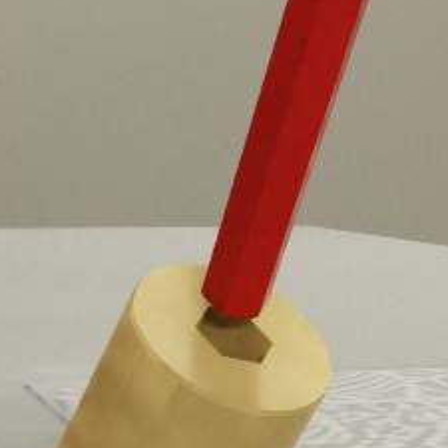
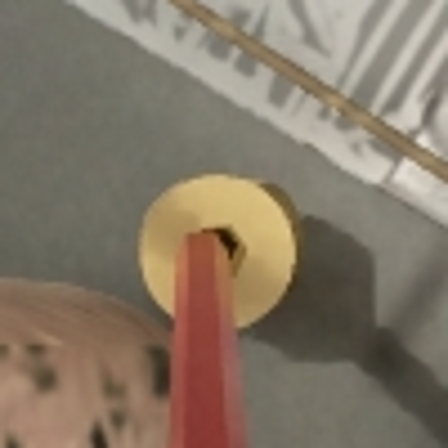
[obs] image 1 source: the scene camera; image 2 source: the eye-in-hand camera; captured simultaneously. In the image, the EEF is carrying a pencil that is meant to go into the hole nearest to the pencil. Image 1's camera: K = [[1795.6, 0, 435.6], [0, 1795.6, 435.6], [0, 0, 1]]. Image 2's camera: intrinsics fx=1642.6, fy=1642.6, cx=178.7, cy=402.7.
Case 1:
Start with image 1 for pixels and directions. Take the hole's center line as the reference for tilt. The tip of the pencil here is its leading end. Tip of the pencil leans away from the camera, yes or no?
Yes

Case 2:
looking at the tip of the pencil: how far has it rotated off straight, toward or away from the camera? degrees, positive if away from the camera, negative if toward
+6.9°

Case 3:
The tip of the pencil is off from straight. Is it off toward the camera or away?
away

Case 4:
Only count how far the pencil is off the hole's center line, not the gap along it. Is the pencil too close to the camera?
No.

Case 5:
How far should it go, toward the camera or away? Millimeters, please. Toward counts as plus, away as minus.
+1.7 mm

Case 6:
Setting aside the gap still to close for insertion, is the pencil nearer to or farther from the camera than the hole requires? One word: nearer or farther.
farther

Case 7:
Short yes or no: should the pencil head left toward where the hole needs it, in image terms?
No

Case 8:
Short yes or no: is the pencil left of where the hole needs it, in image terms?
Yes

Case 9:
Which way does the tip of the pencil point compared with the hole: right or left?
Right

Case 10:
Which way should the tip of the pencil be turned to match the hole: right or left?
Left
